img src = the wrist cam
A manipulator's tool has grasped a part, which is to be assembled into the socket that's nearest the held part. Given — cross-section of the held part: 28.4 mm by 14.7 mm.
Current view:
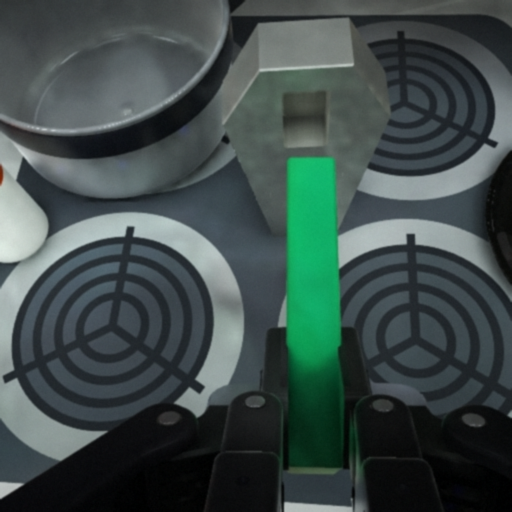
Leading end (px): [309, 179]
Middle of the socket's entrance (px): [306, 120]
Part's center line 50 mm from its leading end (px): [311, 327]
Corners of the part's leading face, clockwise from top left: [286, 155], [335, 155], [329, 200], [286, 200]
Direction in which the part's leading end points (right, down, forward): [0.02, -0.92, 0.39]
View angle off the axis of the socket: 51°
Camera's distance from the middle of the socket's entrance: 21.1 cm
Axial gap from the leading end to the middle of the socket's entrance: 23.9 mm
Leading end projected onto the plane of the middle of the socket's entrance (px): [305, 121]
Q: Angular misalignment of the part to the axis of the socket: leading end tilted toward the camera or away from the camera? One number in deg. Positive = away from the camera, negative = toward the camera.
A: -3
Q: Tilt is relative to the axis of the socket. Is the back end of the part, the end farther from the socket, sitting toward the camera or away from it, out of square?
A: Away from it
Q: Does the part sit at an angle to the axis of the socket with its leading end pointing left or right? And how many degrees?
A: Right, 2°
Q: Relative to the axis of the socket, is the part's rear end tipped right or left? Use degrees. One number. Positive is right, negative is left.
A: -2
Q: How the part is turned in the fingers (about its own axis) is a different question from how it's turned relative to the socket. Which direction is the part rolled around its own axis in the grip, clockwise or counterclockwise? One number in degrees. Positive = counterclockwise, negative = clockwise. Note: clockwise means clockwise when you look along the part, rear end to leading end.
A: -2
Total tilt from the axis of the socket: 4°
